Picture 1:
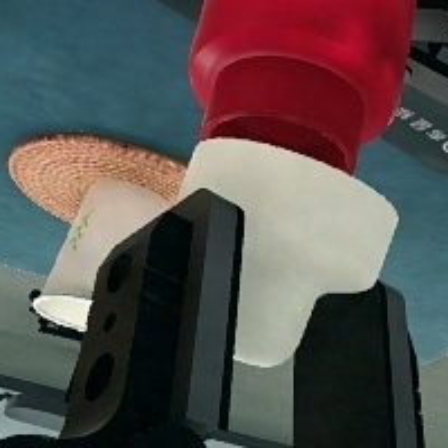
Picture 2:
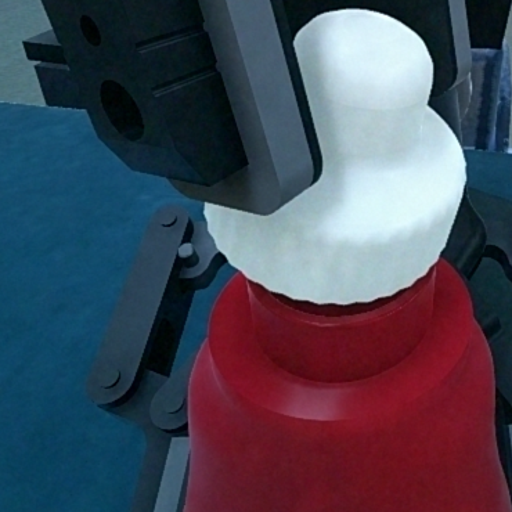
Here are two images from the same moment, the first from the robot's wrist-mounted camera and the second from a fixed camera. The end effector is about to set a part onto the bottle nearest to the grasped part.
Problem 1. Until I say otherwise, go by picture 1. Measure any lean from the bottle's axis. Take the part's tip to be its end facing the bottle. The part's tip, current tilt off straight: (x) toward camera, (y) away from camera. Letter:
x
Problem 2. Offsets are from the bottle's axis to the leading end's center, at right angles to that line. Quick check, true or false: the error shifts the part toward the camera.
True
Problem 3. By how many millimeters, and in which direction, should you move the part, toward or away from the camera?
1.8 mm away from the camera
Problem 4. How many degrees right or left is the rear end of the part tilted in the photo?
8° left.
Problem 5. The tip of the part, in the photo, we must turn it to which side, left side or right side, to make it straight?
left
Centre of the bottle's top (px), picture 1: [277, 155]
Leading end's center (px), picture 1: [296, 185]
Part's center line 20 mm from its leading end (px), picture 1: [258, 290]
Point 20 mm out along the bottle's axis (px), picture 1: [254, 253]
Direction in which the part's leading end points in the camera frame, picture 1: [0.33, -0.89, 0.32]
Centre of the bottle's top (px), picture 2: [343, 249]
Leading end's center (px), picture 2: [333, 201]
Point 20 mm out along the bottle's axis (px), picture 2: [340, 143]
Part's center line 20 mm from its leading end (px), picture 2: [354, 102]
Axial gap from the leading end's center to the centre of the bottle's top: 6.2 mm
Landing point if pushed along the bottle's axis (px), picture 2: [334, 231]
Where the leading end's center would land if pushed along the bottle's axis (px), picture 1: [302, 156]
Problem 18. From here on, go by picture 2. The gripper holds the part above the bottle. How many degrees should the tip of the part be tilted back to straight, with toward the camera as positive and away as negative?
+9°
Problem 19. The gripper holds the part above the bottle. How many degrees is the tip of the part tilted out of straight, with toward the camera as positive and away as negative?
-9°
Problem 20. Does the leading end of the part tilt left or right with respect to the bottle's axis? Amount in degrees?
Left, 10°
